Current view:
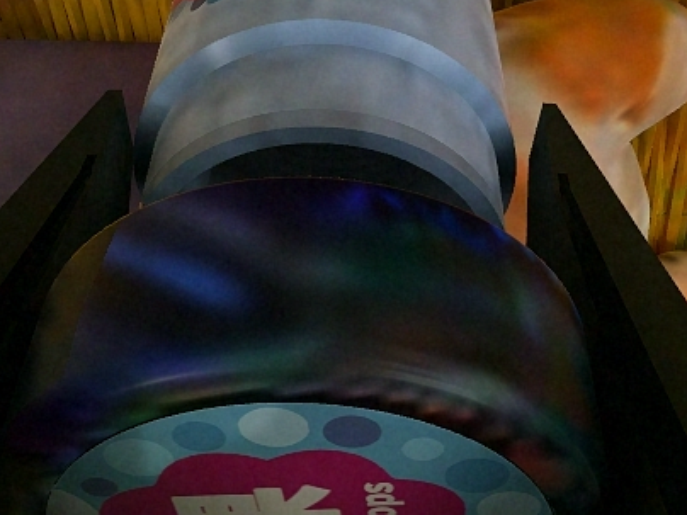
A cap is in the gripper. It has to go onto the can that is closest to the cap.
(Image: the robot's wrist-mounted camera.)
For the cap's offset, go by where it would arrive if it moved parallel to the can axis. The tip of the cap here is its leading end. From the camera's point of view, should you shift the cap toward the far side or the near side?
The far side
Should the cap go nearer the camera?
No
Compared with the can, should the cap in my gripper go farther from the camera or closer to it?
It should go farther from the camera.
